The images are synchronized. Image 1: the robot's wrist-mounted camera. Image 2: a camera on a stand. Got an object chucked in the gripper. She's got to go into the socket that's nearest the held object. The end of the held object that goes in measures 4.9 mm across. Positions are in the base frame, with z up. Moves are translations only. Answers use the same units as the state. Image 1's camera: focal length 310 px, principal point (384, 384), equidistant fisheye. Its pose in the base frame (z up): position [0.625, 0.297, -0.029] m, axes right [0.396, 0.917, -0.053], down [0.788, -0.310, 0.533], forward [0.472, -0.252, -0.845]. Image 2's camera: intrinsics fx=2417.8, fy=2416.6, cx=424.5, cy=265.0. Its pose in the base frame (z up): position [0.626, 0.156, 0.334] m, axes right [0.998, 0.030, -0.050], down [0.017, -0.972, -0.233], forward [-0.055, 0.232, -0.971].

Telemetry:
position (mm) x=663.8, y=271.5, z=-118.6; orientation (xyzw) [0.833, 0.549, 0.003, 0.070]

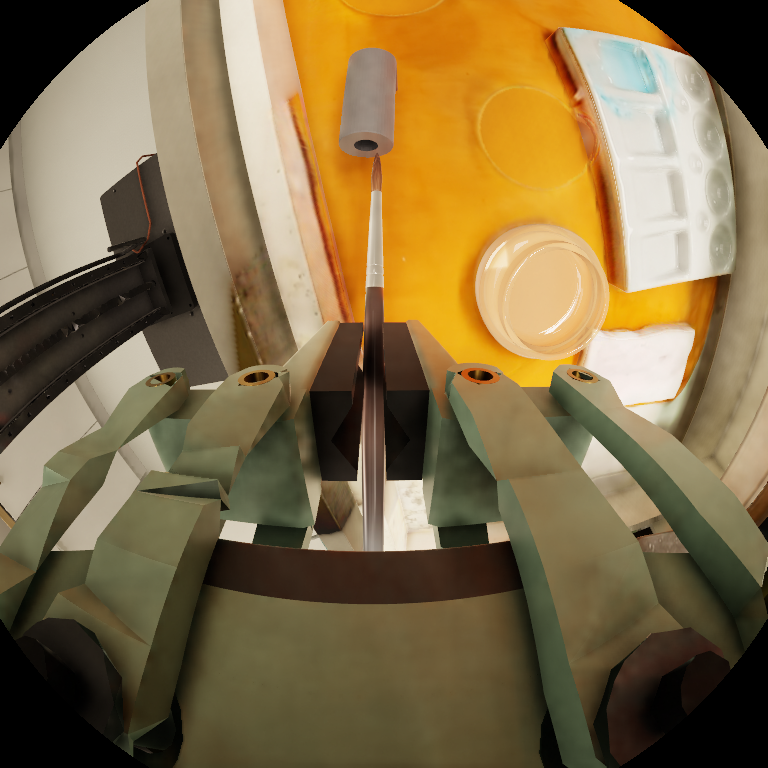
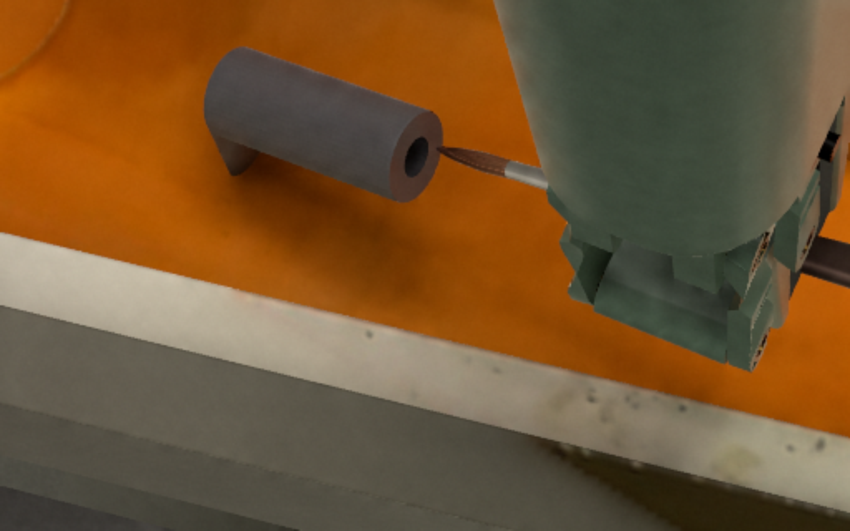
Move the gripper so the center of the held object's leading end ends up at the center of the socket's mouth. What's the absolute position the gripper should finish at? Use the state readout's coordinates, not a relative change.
x=659.6, y=268.9, z=-116.4

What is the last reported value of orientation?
[0.833, 0.549, 0.003, 0.070]
